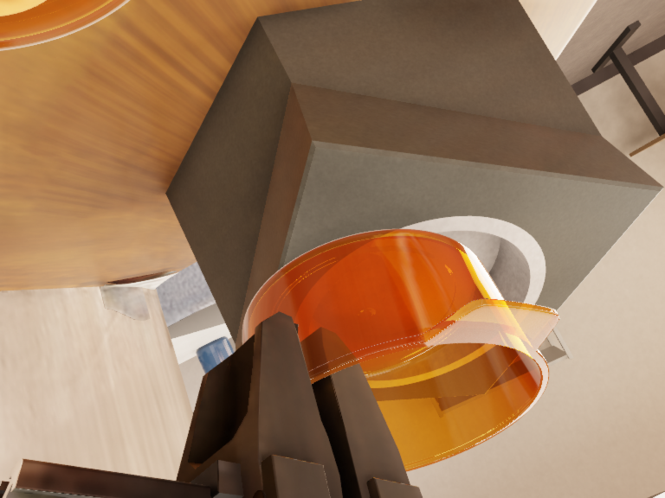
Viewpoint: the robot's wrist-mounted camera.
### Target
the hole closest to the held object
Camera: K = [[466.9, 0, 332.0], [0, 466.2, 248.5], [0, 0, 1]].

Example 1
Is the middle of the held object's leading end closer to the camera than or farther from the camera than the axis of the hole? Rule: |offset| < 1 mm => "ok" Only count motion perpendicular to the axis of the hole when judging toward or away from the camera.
Closer
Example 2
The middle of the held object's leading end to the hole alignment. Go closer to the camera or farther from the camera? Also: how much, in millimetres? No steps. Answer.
Farther, 19.6 mm
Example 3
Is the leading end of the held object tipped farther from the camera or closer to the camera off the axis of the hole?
Closer
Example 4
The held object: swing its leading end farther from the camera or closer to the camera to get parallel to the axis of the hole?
Farther
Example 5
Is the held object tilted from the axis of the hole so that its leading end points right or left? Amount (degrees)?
Right, 2°
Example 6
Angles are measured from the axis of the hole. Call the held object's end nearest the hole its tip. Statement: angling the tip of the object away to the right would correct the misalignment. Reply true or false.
false
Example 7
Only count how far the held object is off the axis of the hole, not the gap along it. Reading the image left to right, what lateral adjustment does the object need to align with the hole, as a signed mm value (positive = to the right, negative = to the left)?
+17.3 mm
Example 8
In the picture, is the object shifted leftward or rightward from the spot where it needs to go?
It's shifted leftward.
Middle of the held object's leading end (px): (365, 312)
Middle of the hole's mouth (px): (421, 317)
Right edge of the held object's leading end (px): (480, 272)
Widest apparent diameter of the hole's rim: 233 px
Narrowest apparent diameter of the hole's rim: 131 px
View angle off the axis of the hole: 57°
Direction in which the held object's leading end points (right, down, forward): [-0.19, -0.71, 0.68]
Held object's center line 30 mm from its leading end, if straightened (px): (393, 394)
